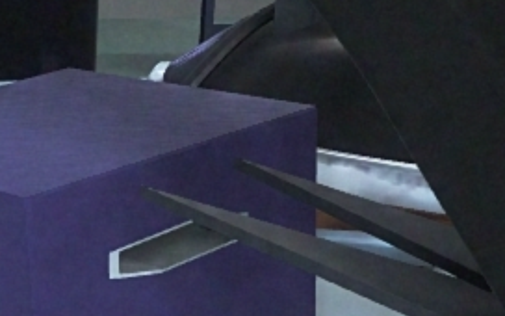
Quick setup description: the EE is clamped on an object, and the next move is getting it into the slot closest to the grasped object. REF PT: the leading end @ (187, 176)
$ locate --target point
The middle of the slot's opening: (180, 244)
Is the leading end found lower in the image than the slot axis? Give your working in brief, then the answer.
Leading end at (187, 176), slot at (180, 244)
Gap along the axis ≈ 5.9 mm
Pushed straight in, it lands at (145, 167)
Its miss has a component of 66.7 px up in the image
Scale that way ≈ 9.82 px/mm
Offset = 66.7 / 9.82 = 6.8 mm
So: no

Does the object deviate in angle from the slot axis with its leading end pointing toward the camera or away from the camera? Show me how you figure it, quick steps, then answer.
If it were straight, the object would be seen about 47° from end-on
It's seen about 50° from end-on
Its back end leans 50 - 47 = 3° away from the camera, so its leading end points toward the camera
So: toward

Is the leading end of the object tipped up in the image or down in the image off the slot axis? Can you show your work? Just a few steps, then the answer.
Leading end at (187, 176)
30 mm back along its center line: (450, 275)
If it were straight, that would be at (454, 235)
The difference has a component of 39.7 px down in the image
At about 12.34 px/mm, that's 39.7 / 12.34 = 3.2 mm
Its back end leans asin(3.2 / 30) = 6° that way, so its leading end points up in the image
So: up

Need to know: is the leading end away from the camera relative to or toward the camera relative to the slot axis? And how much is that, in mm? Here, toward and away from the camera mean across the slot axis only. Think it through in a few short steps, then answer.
Leading end at (187, 176), slot at (180, 244)
Gap along the axis ≈ 5.9 mm
Pushed straight in, it lands at (145, 167)
Its miss has a component of 54.2 px toward the camera
Scale that way ≈ 6.75 px/mm
Offset = 54.2 / 6.75 = 8.0 mm
So: toward, 8.0 mm
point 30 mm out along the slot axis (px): (424, 311)
